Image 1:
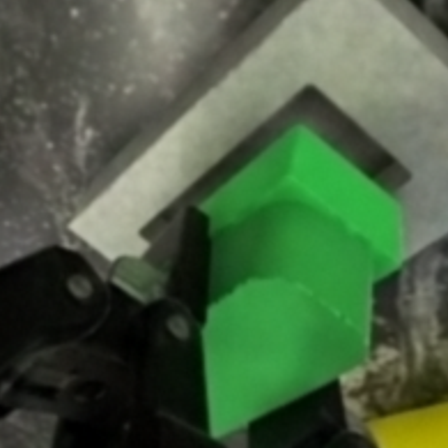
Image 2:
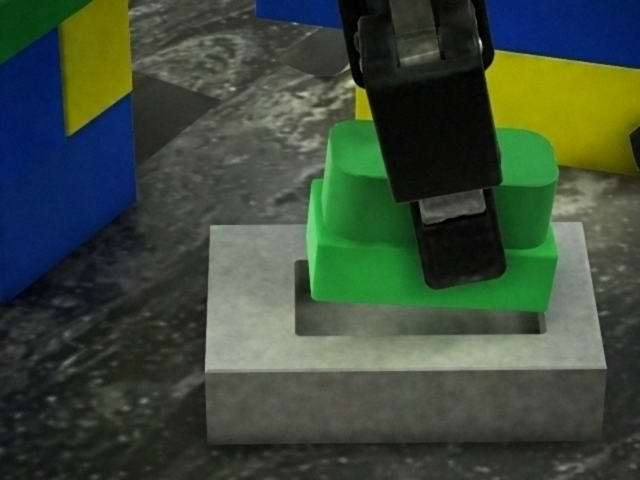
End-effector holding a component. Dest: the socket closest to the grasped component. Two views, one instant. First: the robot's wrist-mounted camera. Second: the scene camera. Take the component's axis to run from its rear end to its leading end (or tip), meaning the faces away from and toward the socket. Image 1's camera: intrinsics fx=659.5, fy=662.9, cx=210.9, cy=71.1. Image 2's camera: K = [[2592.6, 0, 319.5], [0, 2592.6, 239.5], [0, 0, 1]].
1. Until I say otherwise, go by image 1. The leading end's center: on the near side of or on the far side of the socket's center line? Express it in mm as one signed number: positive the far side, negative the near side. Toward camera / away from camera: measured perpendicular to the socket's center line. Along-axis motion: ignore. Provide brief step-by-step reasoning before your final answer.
Image 1: leading end at (261, 231), socket at (265, 206)
Image 2: leading end at (425, 272), socket at (418, 296)
Let g be the gap along the axis, d the offset away from image 1's camera, and s the offset to the right in image 1
s ≈ 0.0 mm
In image 1 it looks 6.0 mm out along the axis: 0.62 g + 0.79 d = 6.0
In image 2 it looks 1.8 mm across the axis (right is positive): 0.78 d - 0.62 s = 1.8
Solving: g = 6.7 mm, d = 2.3 mm
So: 2.3
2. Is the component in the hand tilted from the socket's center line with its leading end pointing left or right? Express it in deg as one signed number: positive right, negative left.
3
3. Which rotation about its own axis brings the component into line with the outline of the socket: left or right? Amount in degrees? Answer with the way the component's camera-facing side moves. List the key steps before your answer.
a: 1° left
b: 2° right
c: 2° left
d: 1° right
Across its leading end, its midline runs from (212, 193) to (308, 267)
Matched to the socket, that would run from (214, 192) to (307, 268)
So it's rolled about 2° left
So: b
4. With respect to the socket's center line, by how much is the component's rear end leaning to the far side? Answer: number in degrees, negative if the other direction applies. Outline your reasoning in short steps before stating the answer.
If it were straight, the component would be seen about 40° from end-on
It's seen about 46° from end-on
Its rear end leans 46 - 40 = 6° to the far side, so its leading end points to the near side
So: 6
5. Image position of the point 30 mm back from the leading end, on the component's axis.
(236, 333)
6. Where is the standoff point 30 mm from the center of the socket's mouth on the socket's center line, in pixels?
(250, 293)
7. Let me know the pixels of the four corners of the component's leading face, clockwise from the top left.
(142, 252), (299, 120), (403, 205), (231, 317)
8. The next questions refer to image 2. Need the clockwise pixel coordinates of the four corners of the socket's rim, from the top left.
(294, 259), (536, 257), (547, 334), (295, 336)
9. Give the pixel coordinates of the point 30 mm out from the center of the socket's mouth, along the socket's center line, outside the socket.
(420, 204)
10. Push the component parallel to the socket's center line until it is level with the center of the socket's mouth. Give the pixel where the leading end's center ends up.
(424, 293)
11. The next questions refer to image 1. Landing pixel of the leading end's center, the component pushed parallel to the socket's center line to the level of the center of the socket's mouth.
(264, 213)
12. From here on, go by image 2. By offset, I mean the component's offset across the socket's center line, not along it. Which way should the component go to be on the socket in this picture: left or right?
left
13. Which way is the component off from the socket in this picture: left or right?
right
